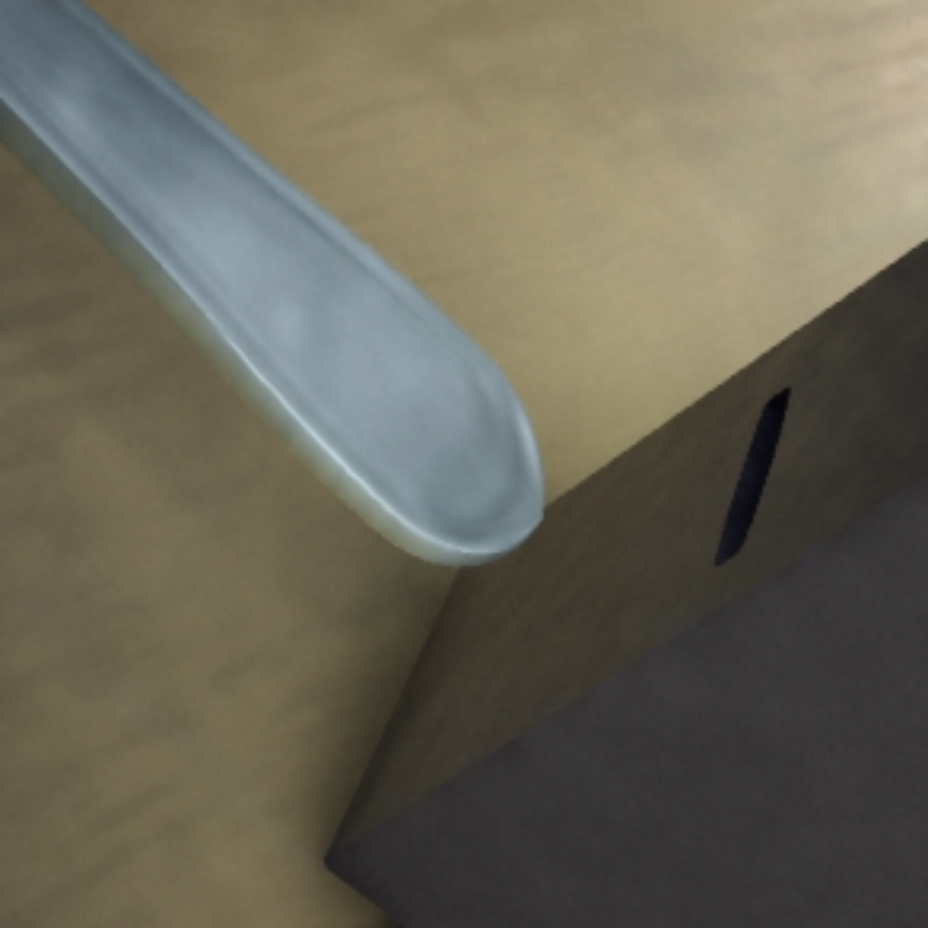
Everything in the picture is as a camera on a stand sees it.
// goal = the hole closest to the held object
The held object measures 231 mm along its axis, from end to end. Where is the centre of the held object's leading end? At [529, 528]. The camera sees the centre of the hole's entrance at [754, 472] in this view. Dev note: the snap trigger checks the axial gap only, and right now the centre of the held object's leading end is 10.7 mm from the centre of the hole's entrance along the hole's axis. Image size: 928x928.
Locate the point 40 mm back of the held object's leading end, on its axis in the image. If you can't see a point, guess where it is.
[109, 131]
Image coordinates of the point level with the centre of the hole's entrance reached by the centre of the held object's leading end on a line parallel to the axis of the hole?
[633, 616]
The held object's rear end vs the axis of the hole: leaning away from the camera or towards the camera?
towards
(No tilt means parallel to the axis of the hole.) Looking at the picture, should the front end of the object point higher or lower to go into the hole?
higher
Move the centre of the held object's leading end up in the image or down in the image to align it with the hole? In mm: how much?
up, 14.2 mm
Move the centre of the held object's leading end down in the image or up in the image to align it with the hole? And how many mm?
up, 14.2 mm
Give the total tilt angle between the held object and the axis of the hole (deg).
3°
